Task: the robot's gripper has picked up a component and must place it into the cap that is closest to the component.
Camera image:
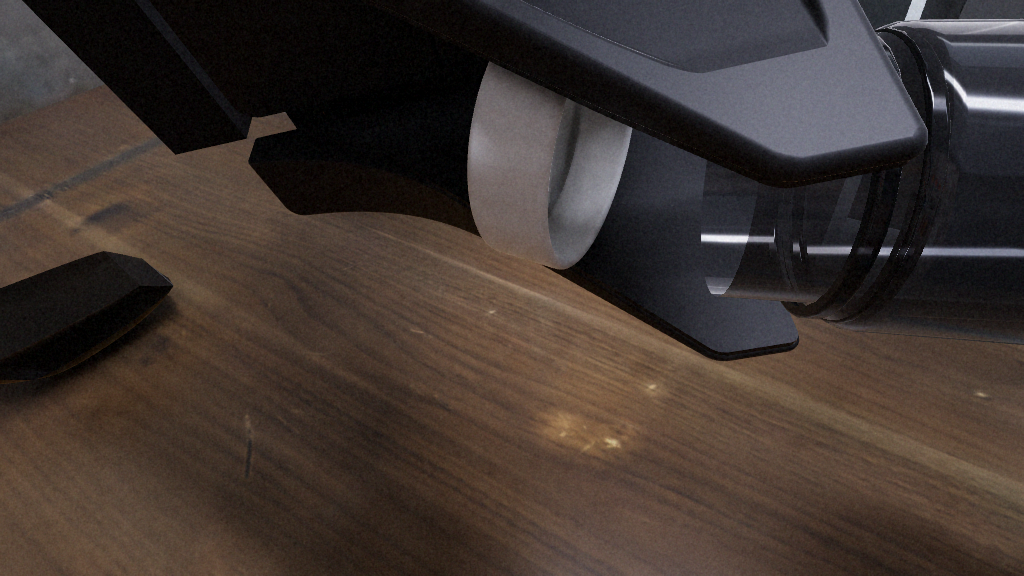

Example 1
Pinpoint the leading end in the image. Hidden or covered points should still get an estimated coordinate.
(725, 179)

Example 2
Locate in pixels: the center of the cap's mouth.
(597, 150)

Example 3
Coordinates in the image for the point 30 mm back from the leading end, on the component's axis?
(990, 189)

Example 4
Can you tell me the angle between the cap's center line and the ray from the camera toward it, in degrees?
73°

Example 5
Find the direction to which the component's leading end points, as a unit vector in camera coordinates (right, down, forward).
[-0.98, -0.07, 0.16]

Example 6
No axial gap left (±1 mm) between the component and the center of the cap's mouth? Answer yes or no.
no

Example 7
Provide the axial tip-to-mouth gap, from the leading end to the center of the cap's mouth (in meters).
0.0178 m

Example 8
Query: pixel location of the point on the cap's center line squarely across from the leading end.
(727, 177)

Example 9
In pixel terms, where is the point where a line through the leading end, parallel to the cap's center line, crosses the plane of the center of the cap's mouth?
(595, 152)

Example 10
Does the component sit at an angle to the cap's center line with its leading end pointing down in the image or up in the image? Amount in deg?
down, 9°

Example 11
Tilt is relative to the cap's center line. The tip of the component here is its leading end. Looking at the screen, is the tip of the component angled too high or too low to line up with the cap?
Too low

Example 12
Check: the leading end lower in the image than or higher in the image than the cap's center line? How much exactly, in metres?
lower, 0.0003 m

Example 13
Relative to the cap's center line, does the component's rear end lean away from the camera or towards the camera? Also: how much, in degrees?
away, 16°
